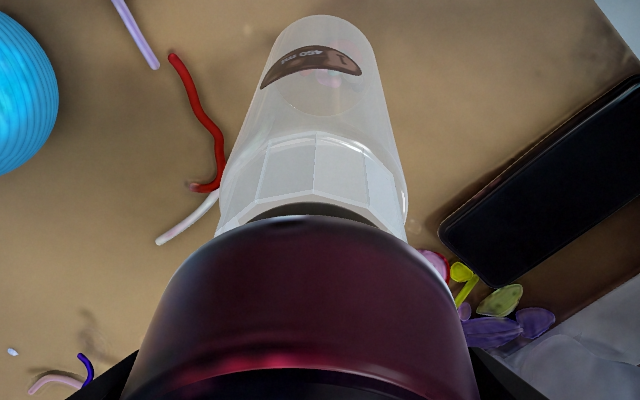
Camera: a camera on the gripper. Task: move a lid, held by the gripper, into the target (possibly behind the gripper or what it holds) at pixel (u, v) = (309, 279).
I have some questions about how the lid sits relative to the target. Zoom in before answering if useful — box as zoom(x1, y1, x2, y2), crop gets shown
zoom(140, 10, 530, 400)
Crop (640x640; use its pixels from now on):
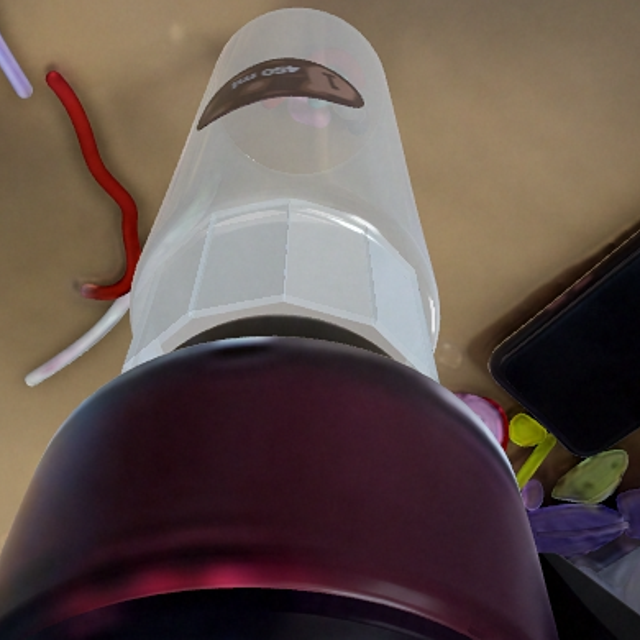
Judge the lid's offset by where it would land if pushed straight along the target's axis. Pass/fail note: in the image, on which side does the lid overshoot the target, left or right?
Right
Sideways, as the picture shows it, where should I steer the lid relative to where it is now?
Further left
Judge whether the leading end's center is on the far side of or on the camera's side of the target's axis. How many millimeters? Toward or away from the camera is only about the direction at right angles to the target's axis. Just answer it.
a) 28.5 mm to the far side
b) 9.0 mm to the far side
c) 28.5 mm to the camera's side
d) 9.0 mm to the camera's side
d
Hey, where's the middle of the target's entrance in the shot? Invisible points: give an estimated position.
(278, 442)
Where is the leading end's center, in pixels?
(282, 424)
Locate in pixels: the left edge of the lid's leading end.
(146, 416)
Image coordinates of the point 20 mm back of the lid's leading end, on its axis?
(277, 510)
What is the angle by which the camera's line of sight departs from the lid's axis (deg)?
39
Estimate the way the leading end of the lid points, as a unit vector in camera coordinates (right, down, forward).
[0.02, -0.52, 0.85]
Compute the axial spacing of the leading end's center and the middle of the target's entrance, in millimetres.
5.8
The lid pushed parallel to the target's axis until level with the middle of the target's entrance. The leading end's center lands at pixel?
(284, 403)
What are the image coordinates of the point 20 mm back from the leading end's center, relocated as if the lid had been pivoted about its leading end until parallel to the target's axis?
(278, 511)
